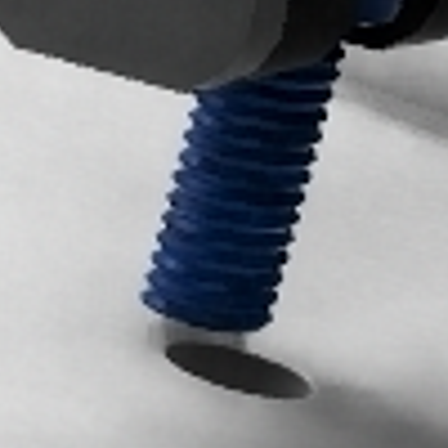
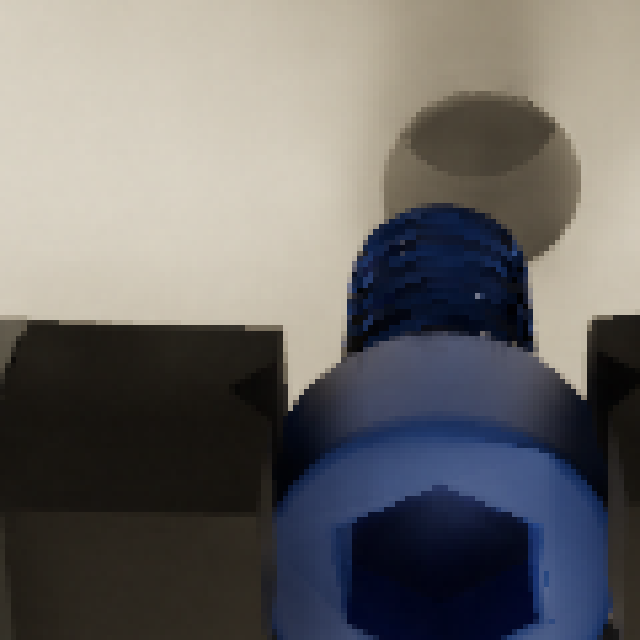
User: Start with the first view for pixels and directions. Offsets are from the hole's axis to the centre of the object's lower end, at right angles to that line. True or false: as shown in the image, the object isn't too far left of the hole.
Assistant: False
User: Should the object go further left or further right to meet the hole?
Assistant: right
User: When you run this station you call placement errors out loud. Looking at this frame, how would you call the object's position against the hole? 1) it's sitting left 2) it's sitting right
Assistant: 1
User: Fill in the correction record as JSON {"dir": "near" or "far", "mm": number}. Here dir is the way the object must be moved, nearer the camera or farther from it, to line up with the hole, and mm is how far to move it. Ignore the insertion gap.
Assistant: {"dir": "near", "mm": 4}
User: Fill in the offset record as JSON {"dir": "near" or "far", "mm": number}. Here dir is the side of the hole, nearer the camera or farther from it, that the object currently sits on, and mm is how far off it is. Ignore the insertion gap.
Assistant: {"dir": "far", "mm": 4}
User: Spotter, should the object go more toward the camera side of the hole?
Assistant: Yes
